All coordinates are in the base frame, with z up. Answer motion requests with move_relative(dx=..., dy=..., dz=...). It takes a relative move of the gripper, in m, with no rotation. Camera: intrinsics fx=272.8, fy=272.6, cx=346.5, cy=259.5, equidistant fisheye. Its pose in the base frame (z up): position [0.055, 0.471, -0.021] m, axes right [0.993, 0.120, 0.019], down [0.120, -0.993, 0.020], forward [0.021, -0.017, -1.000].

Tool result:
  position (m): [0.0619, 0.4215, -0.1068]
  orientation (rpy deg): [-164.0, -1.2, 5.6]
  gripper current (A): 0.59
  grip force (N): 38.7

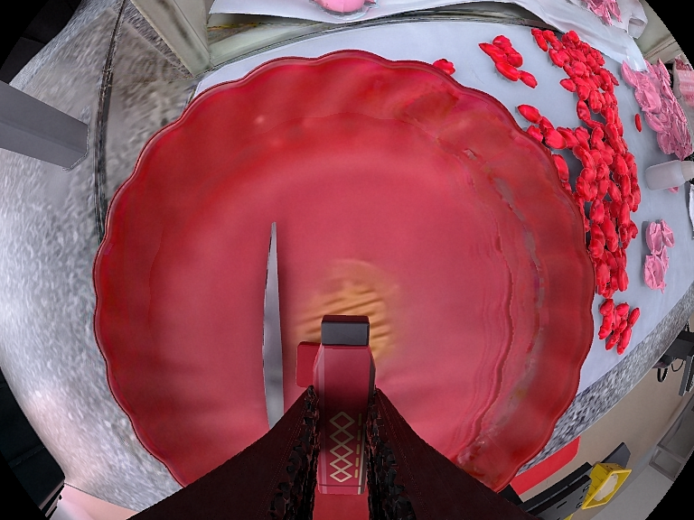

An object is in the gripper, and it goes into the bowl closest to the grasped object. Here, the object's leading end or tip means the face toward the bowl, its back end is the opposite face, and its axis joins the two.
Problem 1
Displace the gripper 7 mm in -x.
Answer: move_relative(dx=-0.0070, dy=0.0000, dz=0.0000)
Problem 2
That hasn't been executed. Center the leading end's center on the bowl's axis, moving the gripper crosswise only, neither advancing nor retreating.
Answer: move_relative(dx=-0.0003, dy=0.0157, dz=0.0000)
